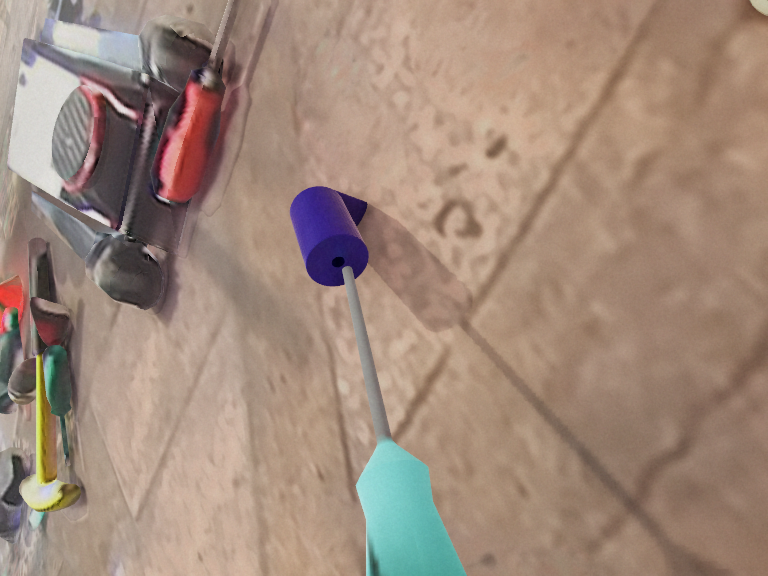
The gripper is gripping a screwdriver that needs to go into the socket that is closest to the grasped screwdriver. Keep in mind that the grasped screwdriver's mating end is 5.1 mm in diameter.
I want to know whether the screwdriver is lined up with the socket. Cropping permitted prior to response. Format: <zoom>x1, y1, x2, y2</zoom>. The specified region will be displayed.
<zoom>300, 230, 400, 330</zoom>
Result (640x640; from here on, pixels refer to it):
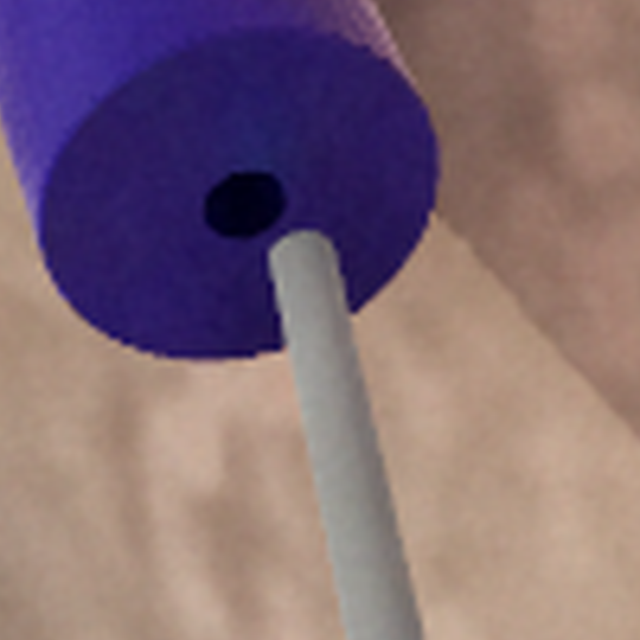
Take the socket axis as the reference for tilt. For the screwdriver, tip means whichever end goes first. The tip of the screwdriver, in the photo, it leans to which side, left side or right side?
right
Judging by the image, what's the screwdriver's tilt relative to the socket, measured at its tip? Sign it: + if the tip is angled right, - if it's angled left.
6.5°
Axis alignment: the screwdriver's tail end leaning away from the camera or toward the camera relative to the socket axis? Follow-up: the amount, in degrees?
3.7° toward
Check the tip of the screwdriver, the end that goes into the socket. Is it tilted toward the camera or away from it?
Away from it
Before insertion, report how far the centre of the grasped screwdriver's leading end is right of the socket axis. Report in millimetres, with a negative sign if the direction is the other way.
2.6
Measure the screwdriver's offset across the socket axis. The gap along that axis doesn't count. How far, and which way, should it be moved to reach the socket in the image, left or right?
2.6 mm left
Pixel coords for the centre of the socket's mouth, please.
[245, 205]
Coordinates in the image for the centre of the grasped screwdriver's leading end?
[302, 257]
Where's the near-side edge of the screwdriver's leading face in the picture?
[293, 232]
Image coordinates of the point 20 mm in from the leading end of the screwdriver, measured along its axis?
[338, 421]
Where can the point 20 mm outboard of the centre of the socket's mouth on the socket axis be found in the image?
[308, 361]
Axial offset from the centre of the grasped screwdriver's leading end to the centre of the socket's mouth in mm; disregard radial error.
8.1 mm
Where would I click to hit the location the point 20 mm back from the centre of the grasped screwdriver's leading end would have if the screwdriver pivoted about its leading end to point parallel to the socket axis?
[372, 422]
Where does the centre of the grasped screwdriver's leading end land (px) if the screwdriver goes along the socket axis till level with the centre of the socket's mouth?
[277, 197]
